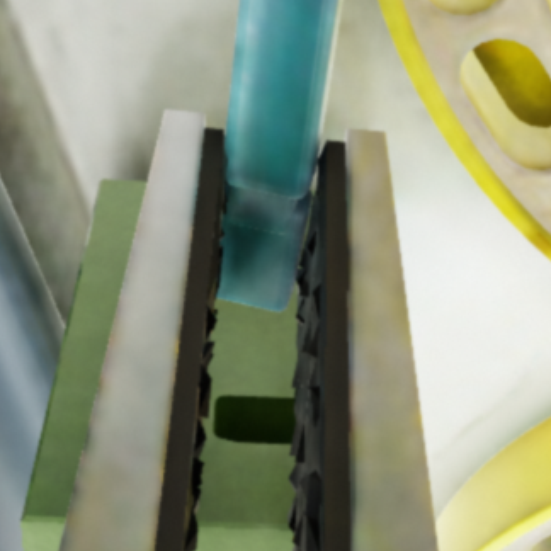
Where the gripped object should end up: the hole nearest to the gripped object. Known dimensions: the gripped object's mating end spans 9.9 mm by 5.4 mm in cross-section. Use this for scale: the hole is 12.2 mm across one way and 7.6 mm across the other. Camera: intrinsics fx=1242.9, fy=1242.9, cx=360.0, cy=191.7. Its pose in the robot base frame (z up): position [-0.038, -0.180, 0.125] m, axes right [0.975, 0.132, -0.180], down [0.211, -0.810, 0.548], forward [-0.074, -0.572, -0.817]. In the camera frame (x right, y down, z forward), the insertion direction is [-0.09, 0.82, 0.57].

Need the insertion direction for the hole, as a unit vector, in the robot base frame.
[0.04, -1.00, 0.00]

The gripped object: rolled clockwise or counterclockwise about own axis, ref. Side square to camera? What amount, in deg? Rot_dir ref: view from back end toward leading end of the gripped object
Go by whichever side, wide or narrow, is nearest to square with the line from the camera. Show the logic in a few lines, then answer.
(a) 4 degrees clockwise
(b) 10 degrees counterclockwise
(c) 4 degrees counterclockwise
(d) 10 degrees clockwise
Across its leading end, its midline runs from (205, 284) to (289, 304)
Square to the camera, that would run from (204, 288) to (290, 299)
So it's rolled about 10° clockwise
Answer: d

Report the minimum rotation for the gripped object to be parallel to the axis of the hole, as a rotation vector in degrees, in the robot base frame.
[1, 0, 3]

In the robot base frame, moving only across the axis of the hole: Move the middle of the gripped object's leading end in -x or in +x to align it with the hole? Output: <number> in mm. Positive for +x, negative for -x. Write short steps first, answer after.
Move right ≈ 2.9 mm, along [0.98, 0.04, -0.21]
Move away from the camera ≈ 0.1 mm, along [-0.21, -0.01, -0.98]
x: 2.9 × 0.98 + 0.1 × -0.21 = 2.8 mm
Answer: +2.8

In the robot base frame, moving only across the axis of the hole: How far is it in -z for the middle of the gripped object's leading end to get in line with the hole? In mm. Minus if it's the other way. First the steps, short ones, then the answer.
Move right ≈ 2.9 mm, along [0.98, 0.04, -0.21]
Move away from the camera ≈ 0.1 mm, along [-0.21, -0.01, -0.98]
z: 2.9 × -0.21 + 0.1 × -0.98 = -0.7 mm
Answer: +0.7

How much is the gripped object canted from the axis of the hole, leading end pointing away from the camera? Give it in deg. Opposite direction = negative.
-1

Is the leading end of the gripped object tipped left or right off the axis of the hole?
left

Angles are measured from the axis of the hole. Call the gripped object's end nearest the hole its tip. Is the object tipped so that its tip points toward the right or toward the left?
Its tip points toward the left.

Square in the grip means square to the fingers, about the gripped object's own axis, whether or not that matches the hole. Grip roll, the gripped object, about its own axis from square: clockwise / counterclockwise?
clockwise

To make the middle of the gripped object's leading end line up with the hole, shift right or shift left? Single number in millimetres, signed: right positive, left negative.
+2.9

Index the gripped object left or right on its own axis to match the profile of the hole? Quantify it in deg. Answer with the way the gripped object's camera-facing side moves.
right, 13 degrees

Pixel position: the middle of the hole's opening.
(265, 419)

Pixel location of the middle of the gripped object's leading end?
(247, 294)

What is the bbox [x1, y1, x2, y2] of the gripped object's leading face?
[199, 270, 294, 318]

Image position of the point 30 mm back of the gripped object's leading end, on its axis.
(280, 52)

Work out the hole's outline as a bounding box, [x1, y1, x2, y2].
[212, 395, 316, 444]

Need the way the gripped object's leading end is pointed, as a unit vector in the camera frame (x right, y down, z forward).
[-0.16, 0.82, 0.55]

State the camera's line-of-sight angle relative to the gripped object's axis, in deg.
51 degrees

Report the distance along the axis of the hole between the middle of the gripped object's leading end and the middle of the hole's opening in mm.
19.2 mm

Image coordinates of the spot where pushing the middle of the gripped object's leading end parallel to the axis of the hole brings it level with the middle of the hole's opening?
(240, 419)

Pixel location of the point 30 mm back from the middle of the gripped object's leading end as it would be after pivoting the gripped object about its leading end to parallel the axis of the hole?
(261, 52)
